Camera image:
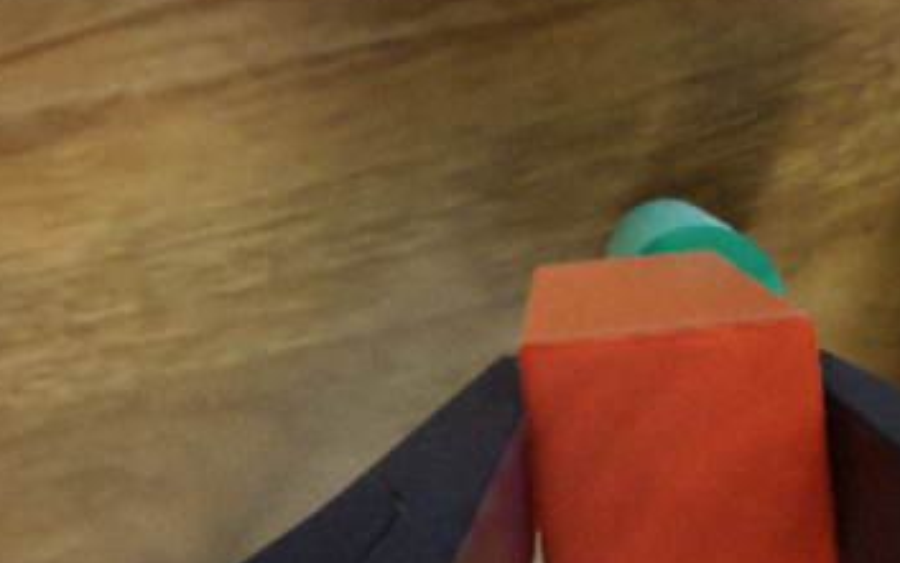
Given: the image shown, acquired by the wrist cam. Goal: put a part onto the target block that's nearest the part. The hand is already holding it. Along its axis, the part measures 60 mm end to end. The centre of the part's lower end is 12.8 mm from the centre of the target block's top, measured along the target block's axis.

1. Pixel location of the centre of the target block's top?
(701, 305)

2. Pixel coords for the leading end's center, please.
(635, 346)

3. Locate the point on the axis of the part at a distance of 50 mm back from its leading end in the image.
(671, 441)

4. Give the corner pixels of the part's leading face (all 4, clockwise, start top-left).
(533, 266), (714, 244), (735, 425), (556, 446)

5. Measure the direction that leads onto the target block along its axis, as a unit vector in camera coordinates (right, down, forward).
[0.01, -0.09, 1.00]

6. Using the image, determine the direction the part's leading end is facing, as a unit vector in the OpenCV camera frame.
[0.01, -0.08, 1.00]

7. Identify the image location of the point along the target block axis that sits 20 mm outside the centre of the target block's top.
(721, 327)

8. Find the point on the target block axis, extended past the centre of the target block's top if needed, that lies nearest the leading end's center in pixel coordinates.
(713, 318)

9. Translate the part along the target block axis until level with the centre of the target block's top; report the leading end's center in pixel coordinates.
(629, 330)

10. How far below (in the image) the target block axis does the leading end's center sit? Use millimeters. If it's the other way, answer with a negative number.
+4.5

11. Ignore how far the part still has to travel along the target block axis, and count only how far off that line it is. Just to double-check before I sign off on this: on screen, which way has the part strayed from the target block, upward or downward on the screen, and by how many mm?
Downward, 4.5 mm

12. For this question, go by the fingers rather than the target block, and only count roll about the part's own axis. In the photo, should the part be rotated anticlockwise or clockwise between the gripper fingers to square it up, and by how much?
It should be rotated 6° clockwise between the fingers.

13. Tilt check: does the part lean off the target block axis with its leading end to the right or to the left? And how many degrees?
0 deg

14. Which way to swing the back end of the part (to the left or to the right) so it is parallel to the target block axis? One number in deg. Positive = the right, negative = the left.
0

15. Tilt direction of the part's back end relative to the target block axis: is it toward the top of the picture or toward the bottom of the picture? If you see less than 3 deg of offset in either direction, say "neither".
neither
